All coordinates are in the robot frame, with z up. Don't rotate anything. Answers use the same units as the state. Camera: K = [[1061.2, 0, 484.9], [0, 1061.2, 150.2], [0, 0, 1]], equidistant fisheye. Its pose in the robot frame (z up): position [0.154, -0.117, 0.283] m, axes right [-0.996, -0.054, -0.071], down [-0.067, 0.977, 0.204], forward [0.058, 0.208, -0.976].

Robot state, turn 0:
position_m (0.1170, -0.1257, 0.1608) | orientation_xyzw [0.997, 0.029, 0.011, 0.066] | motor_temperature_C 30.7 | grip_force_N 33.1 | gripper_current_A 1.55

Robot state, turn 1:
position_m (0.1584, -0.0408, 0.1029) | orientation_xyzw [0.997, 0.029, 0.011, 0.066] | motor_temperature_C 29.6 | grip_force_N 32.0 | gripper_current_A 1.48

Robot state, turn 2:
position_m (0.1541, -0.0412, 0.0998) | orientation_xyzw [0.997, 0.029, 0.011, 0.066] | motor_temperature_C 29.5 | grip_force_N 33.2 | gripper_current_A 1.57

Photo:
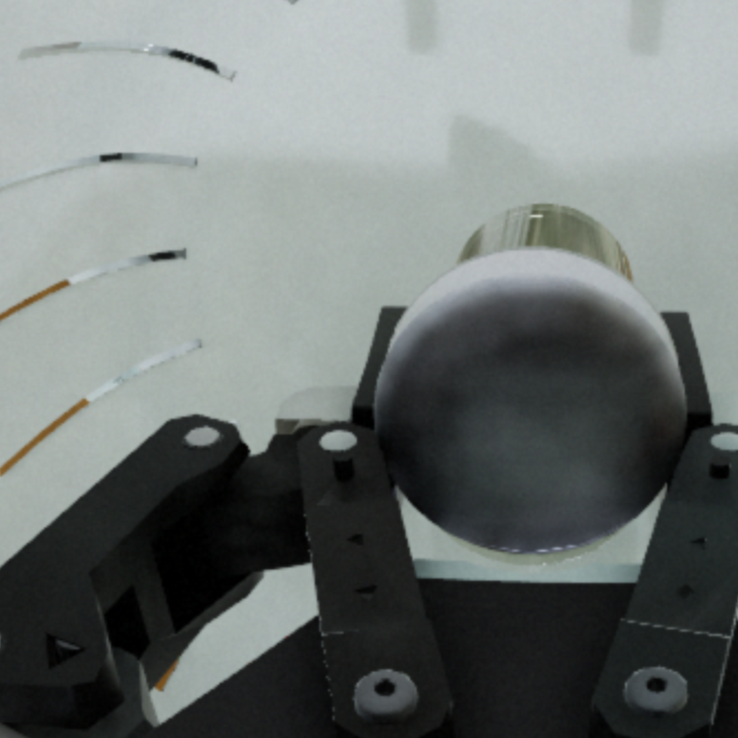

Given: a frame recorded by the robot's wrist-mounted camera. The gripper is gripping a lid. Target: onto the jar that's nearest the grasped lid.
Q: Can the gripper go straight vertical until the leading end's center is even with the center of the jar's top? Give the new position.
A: (0.1541, -0.0412, 0.0963)
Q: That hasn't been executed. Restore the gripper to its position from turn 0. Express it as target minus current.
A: (-0.0371, -0.0845, 0.0610)
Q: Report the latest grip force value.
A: 33.2 N
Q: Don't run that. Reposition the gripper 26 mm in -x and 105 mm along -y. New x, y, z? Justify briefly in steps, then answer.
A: Now at (0.1541, -0.0412, 0.0998)
Move by (-0.0260, -0.1050, 0.0000)
x: 0.1541 - 0.0260 = 0.1281
y: -0.0412 - 0.1050 = -0.1462
z: 0.0998 + 0.0000 = 0.0998
So: (0.1281, -0.1462, 0.0998)
